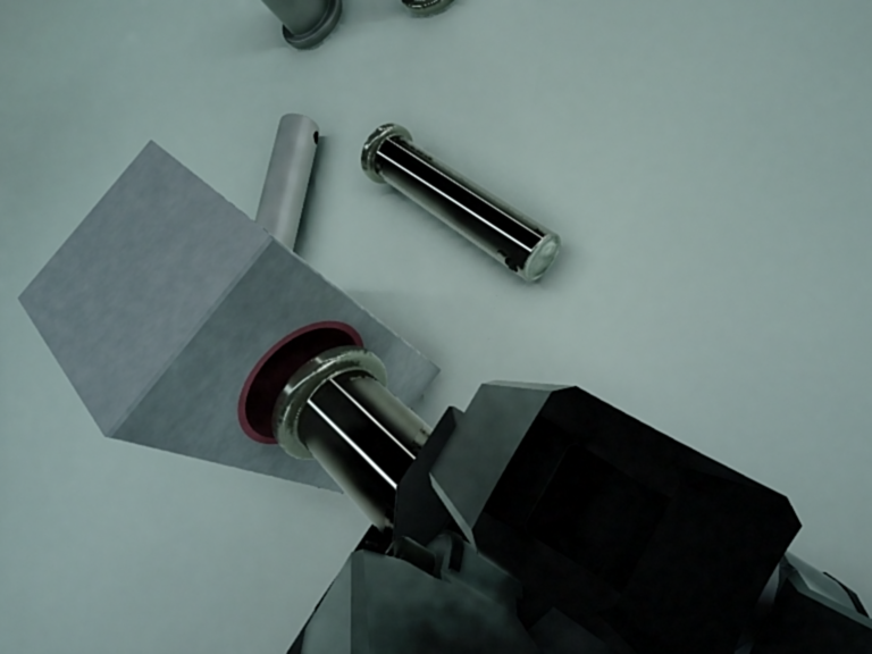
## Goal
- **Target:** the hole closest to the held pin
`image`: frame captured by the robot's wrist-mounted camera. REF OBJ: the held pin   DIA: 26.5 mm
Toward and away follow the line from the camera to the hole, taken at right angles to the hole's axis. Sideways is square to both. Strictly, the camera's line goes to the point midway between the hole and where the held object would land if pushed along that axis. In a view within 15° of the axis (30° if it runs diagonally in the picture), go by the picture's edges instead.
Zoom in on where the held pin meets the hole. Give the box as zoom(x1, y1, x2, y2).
zoom(170, 260, 420, 510)
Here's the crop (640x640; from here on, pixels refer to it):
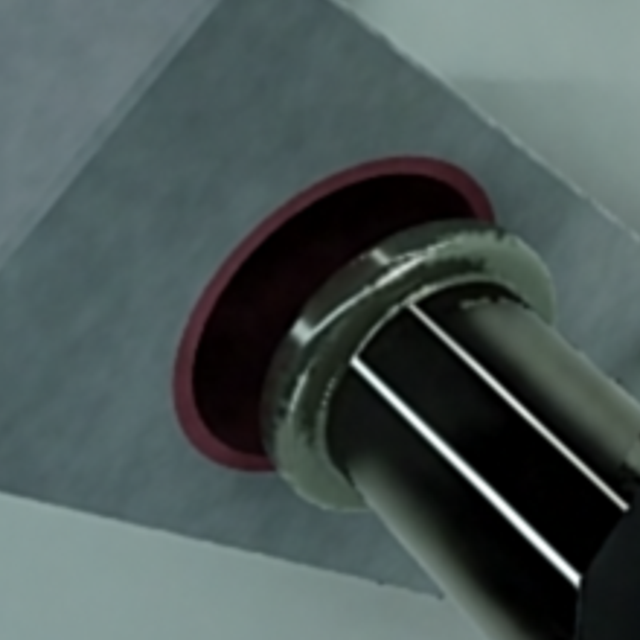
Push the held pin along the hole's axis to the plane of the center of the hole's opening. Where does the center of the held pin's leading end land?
[378, 330]
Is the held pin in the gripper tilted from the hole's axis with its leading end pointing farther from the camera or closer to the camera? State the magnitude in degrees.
farther, 3 degrees
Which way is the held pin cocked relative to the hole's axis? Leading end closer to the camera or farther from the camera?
farther
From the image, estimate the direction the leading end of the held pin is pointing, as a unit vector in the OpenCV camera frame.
[-0.66, -0.49, 0.58]
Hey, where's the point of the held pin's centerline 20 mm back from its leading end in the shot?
[549, 503]
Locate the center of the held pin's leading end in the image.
[401, 353]
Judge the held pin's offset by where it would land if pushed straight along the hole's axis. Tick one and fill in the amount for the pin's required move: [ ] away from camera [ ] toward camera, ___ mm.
Toward camera, 4 mm
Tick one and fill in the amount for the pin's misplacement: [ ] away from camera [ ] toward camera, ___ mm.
Away from camera, 4 mm
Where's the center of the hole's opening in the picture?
[347, 318]
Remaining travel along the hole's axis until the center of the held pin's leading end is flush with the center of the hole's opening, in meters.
0.003 m
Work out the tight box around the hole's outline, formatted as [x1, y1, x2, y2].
[192, 174, 482, 456]
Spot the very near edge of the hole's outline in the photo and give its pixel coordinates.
[265, 238]
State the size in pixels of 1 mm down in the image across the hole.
12.7
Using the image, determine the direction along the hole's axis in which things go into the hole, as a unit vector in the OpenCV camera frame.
[-0.68, -0.51, 0.53]
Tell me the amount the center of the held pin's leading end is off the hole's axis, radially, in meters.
0.004 m
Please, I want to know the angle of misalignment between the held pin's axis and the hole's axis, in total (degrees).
3 degrees
